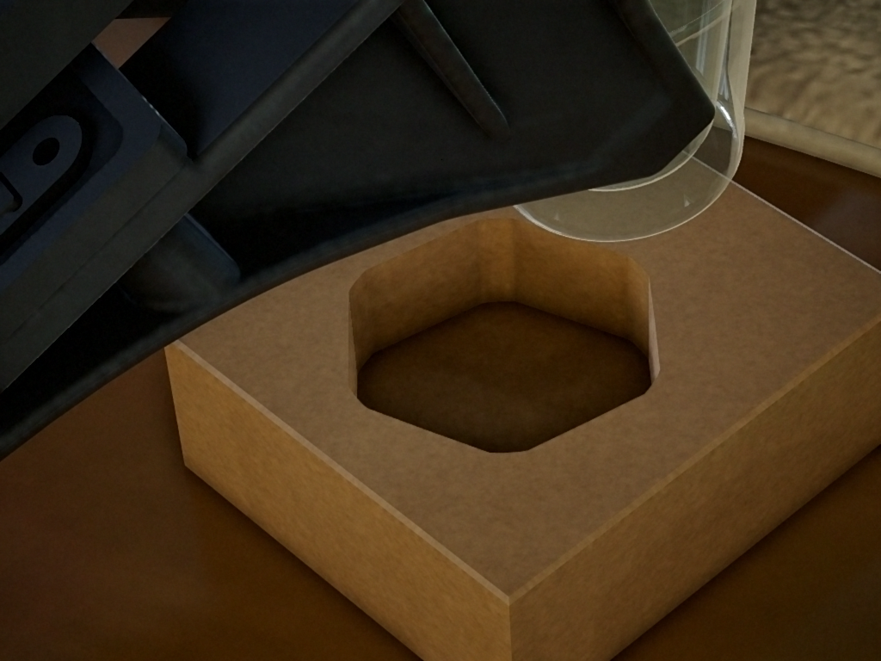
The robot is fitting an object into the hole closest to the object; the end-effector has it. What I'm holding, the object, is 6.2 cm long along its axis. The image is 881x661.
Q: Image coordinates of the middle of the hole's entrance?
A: [501, 330]

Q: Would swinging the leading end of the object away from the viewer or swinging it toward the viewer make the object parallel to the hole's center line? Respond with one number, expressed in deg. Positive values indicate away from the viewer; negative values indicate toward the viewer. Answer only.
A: -4

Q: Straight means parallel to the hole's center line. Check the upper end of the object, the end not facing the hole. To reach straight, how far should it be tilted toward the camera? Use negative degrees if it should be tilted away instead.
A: -4°

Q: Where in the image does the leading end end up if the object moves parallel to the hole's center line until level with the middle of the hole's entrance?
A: [618, 170]

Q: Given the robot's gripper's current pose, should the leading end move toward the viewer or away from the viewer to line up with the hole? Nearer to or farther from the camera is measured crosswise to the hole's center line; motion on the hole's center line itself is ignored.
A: Toward

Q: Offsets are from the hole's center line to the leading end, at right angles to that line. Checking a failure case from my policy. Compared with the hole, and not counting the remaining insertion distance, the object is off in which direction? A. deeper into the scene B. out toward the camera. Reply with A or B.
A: A

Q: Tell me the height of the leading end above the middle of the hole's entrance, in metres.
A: 0.0023

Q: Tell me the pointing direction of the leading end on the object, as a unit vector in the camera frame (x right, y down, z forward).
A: [0.14, 0.67, 0.73]

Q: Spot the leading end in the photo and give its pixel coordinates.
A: [618, 158]

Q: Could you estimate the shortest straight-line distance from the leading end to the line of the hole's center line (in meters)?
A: 0.0369
